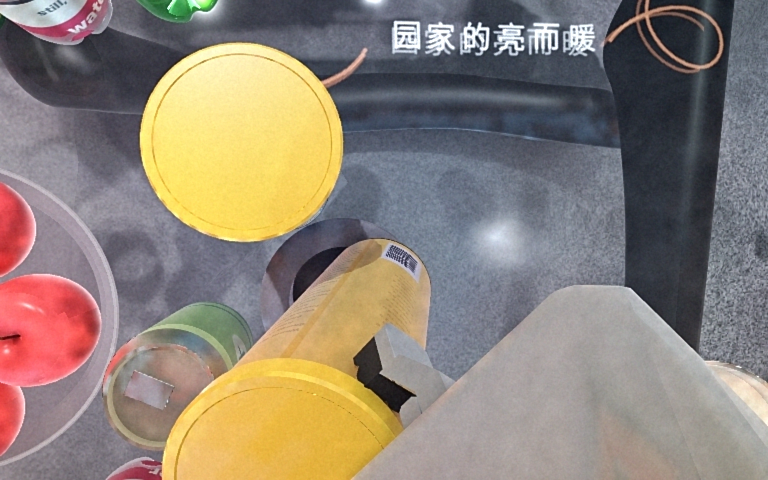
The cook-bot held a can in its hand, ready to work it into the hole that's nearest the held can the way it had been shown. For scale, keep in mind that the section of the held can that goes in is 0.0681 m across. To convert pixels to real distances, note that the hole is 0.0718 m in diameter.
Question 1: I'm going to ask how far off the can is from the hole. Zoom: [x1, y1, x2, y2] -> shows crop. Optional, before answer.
[270, 20, 730, 480]
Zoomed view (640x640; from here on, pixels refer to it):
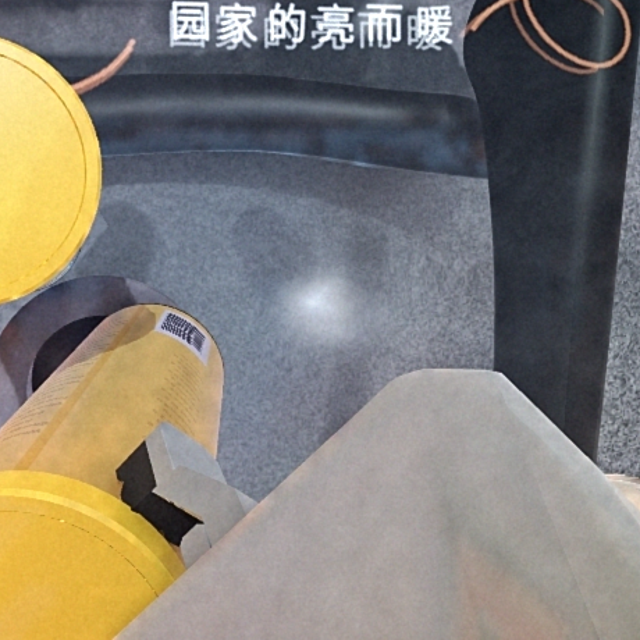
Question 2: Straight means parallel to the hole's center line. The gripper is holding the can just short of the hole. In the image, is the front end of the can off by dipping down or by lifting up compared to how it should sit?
up
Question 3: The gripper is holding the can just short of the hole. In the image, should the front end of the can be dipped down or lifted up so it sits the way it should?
down
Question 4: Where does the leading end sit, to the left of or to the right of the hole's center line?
Right
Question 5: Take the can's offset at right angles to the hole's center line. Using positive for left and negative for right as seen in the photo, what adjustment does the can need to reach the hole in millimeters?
+22.5 mm
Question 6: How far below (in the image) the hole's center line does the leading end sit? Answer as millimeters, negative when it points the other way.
-8.9
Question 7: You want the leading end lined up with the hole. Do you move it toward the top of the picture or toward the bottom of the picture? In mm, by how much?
8.9 mm down
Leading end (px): (151, 373)
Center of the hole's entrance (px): (102, 389)
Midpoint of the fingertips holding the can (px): (46, 567)
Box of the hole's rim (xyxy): [27, 315, 175, 463]
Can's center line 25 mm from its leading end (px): (144, 390)
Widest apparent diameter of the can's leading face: 145 px
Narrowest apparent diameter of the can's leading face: 138 px
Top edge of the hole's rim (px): (102, 315)
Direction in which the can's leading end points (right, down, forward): [0.12, -0.19, 0.98]
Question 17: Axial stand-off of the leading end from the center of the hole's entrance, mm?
Unclear when looking along the axis: probably 8 to 43 mm. A look from the side would help.
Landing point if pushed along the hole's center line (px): (148, 370)
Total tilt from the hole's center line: 17 degrees
